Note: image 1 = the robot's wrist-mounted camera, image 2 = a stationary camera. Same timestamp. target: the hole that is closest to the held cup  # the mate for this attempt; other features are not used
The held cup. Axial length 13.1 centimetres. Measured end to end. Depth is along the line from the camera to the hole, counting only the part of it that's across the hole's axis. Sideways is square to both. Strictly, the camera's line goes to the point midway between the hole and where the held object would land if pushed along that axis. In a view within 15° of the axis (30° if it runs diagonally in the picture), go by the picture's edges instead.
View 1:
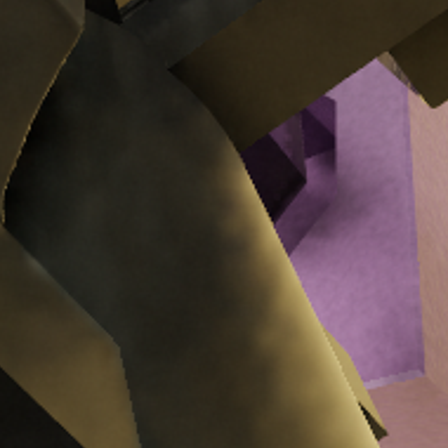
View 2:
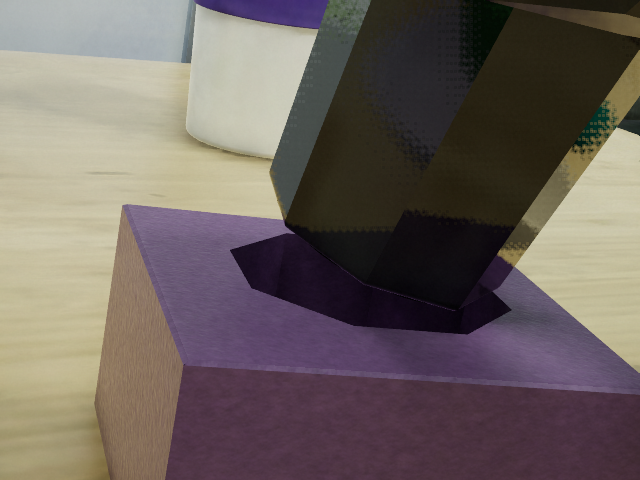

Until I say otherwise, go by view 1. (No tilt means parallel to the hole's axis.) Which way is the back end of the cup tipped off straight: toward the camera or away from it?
The back end is tipped toward the camera.
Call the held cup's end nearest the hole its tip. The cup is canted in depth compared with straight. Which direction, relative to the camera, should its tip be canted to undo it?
Toward the camera
